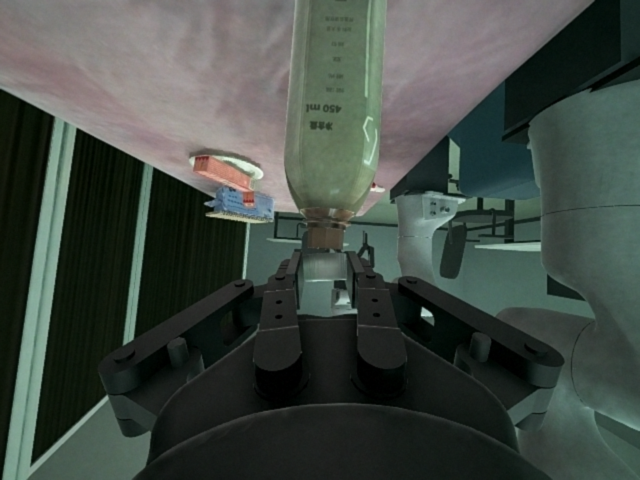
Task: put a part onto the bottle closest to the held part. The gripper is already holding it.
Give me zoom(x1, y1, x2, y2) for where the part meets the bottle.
zoom(290, 220, 390, 320)
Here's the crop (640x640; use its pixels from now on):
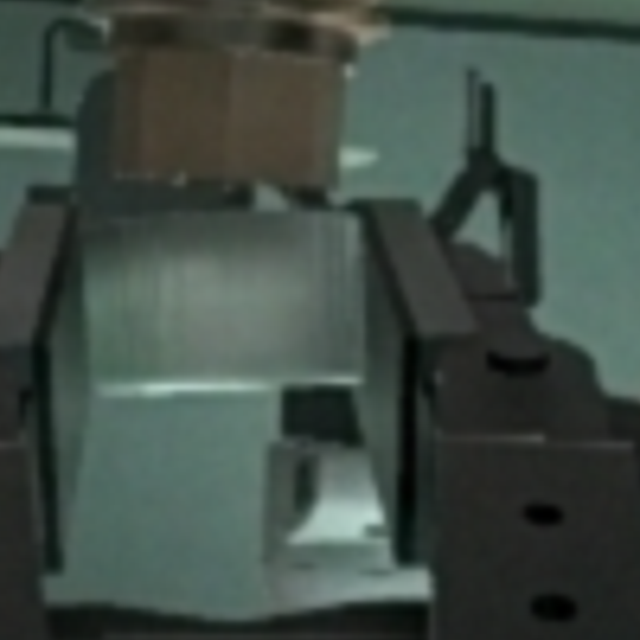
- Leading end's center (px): (221, 226)
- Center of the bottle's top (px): (224, 183)
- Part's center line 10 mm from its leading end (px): (226, 324)
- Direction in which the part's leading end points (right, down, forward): [-0.04, -0.98, 0.18]
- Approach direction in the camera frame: [0.07, -1.00, 0.06]
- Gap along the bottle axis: 4.4 mm
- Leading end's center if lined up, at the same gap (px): (221, 226)
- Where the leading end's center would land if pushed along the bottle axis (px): (224, 183)

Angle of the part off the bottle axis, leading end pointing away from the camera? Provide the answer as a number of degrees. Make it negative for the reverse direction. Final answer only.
6.8

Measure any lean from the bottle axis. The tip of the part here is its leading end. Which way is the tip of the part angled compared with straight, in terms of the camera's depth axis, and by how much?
Away from the camera, 6.8°

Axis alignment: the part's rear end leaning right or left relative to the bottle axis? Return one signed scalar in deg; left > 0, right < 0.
-6.4

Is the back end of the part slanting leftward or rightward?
It slants rightward.
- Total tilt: 9.3 deg
